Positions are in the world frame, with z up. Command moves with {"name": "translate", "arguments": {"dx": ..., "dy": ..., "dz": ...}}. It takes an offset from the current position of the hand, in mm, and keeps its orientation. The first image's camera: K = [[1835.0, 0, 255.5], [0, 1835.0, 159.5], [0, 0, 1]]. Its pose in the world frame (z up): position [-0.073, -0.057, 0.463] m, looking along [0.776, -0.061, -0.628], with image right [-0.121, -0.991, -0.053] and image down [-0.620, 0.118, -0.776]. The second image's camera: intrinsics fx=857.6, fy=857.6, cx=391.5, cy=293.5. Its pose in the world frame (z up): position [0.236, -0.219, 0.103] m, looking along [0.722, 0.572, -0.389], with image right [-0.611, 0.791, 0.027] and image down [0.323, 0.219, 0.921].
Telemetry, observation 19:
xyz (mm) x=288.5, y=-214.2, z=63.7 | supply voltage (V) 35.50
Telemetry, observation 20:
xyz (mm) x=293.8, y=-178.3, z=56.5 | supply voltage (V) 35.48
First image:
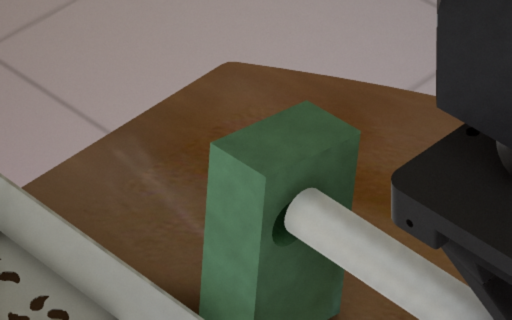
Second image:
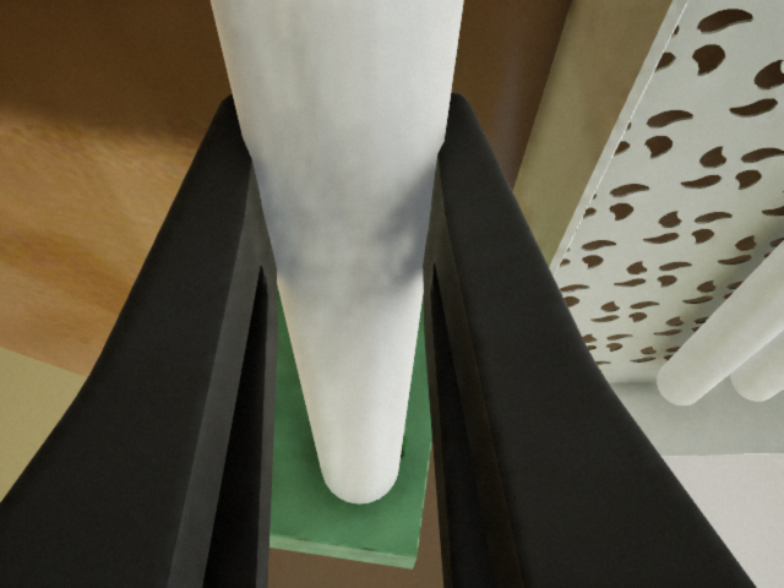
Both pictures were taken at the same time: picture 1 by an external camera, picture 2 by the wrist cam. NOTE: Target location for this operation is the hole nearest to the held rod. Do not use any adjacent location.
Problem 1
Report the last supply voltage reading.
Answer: 35.48 V
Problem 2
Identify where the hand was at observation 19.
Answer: x=288.5, y=-214.2, z=63.7
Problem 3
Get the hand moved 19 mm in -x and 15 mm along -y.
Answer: {"name": "translate", "arguments": {"dx": -19.0, "dy": -15.0, "dz": 0.0}}
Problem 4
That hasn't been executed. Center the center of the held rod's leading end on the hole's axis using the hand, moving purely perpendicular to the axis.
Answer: {"name": "translate", "arguments": {"dx": -1.0, "dy": 1.3, "dz": -6.8}}
